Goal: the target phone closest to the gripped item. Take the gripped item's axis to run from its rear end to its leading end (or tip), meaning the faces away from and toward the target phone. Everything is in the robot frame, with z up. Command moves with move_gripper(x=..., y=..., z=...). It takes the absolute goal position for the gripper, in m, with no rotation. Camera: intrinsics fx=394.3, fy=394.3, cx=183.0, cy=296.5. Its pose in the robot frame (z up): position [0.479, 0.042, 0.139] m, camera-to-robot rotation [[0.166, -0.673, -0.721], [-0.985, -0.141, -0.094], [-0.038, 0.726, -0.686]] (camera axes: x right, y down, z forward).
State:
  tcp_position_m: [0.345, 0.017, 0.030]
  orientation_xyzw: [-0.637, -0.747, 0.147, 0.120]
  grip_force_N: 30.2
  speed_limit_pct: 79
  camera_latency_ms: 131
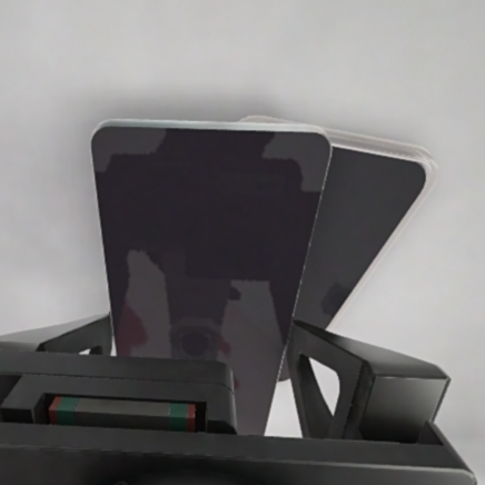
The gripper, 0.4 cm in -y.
move_gripper(x=0.345, y=0.013, z=0.030)
